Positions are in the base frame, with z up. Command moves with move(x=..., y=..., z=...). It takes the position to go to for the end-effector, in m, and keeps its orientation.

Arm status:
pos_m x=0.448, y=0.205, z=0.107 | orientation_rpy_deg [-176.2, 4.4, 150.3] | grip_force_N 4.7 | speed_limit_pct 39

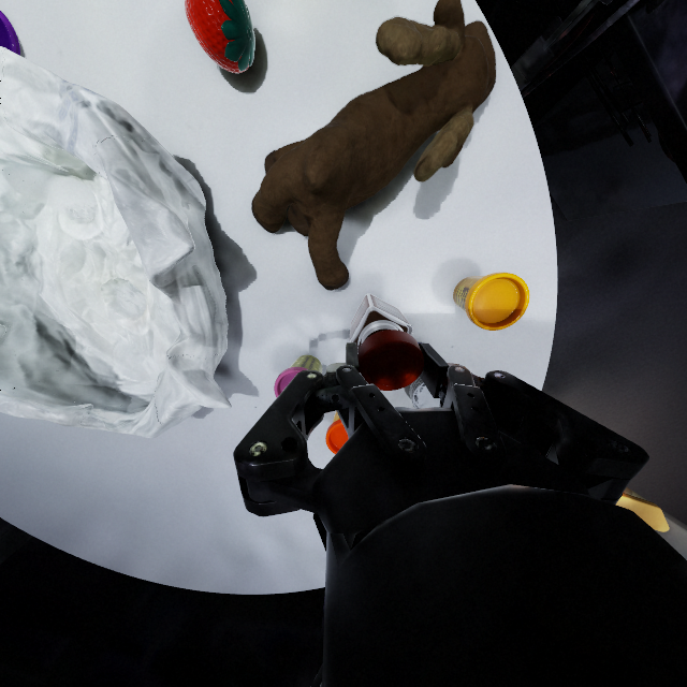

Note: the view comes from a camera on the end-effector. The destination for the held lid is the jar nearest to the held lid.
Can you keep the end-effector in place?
move(x=0.448, y=0.205, z=0.107)
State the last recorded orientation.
[-176.2, 4.4, 150.3]
